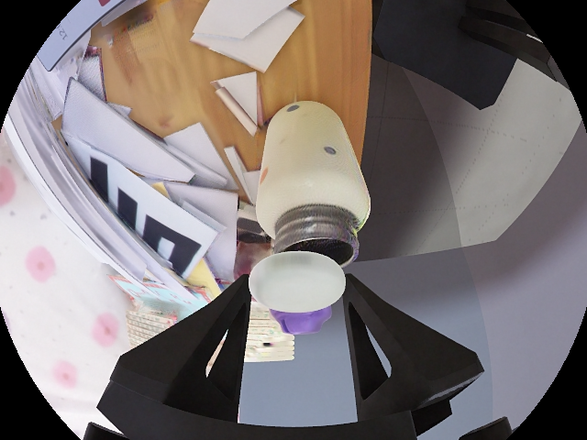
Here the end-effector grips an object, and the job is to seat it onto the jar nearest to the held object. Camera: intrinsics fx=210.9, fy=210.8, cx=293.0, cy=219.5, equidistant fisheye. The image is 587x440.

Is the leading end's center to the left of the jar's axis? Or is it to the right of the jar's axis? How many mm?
left, 11.8 mm
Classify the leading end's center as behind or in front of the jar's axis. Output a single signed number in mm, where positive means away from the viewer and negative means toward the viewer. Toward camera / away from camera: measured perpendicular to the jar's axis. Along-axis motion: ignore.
-1.2
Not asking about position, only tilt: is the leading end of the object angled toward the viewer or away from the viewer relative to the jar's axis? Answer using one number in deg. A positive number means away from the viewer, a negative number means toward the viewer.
+10
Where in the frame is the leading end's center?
(297, 274)
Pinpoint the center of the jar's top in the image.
(317, 258)
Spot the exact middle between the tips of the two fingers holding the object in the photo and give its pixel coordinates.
(297, 283)
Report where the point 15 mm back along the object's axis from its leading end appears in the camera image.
(297, 299)
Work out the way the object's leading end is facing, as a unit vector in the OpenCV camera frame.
[0.00, -0.70, 0.72]
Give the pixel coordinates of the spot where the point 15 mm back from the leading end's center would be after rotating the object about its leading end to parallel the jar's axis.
(297, 300)
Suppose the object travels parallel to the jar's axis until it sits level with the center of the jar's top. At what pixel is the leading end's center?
(296, 258)
